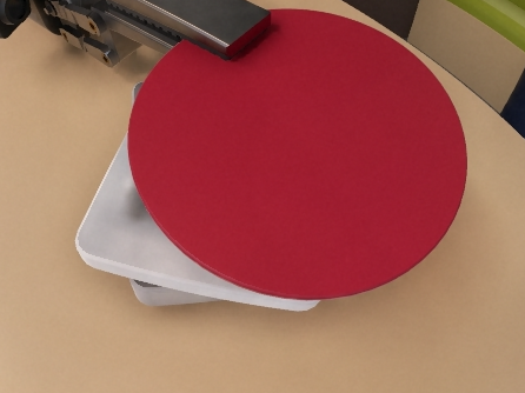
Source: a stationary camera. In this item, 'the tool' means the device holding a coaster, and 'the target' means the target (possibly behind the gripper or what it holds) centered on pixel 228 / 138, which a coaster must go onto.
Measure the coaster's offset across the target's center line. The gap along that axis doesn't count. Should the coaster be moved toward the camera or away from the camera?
away from the camera

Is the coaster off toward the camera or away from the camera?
toward the camera

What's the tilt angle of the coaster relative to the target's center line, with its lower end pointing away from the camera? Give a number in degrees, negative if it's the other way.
11

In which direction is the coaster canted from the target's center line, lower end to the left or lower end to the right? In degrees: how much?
4° right

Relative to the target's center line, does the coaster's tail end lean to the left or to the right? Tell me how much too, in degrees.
4° left

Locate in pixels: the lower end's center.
[304, 118]

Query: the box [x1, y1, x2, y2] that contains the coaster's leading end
[129, 15, 463, 300]

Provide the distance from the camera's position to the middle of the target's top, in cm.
10.6 cm

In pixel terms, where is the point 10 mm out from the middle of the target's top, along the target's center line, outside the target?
[230, 113]

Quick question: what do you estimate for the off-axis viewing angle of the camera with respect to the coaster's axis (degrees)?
39

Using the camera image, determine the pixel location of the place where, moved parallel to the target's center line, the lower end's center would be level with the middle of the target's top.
[293, 157]

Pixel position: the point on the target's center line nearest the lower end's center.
[231, 98]

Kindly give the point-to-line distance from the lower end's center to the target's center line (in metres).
0.0202
